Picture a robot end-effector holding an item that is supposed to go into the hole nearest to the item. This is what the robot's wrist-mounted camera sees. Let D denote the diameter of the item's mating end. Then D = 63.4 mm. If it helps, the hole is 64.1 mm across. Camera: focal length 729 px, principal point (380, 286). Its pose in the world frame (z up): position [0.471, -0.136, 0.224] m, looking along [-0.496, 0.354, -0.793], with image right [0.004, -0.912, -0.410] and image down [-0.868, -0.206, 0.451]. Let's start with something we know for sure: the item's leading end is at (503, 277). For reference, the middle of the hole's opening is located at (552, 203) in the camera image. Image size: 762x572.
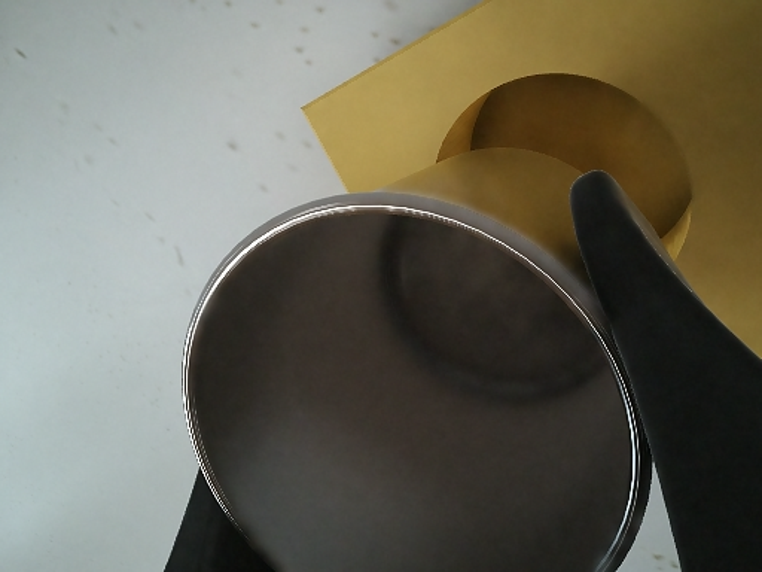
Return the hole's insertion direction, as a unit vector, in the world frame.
[0.00, 0.00, -1.00]
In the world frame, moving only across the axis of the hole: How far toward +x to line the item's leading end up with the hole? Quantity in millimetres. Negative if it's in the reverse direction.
+11.8
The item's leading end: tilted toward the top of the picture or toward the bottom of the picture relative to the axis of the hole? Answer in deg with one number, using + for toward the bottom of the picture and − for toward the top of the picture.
+11
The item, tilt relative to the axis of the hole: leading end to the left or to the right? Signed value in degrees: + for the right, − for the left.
-3
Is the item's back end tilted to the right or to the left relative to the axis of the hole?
Right
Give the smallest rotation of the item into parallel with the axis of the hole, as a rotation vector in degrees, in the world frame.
[-3, -11, 0]
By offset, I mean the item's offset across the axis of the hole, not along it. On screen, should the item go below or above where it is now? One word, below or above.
above
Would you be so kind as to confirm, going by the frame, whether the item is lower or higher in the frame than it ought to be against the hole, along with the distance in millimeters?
Lower, 11.8 mm
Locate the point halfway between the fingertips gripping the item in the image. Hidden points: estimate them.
(417, 316)
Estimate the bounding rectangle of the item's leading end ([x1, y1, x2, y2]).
[385, 149, 638, 393]
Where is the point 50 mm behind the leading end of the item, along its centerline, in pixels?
(446, 357)
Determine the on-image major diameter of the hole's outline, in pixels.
261 px
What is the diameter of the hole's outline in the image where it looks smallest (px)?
239 px
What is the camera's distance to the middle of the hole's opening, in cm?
18.9 cm
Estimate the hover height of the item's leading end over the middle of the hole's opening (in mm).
21.1 mm
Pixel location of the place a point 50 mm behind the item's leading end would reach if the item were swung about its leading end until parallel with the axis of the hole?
(428, 397)
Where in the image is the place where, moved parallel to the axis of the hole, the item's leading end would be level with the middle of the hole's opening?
(526, 242)
